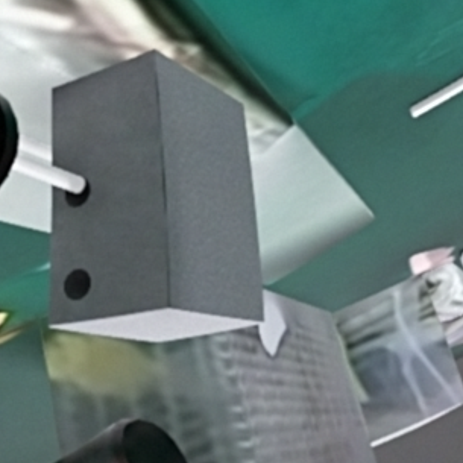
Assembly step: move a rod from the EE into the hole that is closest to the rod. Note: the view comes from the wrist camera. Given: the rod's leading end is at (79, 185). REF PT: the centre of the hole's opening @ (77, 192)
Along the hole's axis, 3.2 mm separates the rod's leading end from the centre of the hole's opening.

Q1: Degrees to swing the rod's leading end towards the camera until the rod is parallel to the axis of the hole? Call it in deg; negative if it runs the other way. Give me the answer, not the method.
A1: -5
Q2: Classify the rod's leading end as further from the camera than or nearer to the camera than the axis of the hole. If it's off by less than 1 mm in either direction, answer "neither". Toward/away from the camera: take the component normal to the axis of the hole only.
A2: nearer
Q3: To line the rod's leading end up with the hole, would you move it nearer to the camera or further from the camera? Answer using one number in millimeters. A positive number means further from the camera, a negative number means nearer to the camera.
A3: 2.4
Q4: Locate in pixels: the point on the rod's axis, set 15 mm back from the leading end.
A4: (43, 171)
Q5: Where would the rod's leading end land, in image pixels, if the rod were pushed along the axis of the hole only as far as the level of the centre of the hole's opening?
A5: (86, 187)
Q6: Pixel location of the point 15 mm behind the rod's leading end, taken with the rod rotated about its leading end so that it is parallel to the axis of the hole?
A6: (46, 172)
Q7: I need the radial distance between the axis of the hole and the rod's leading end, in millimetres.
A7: 3.2 mm
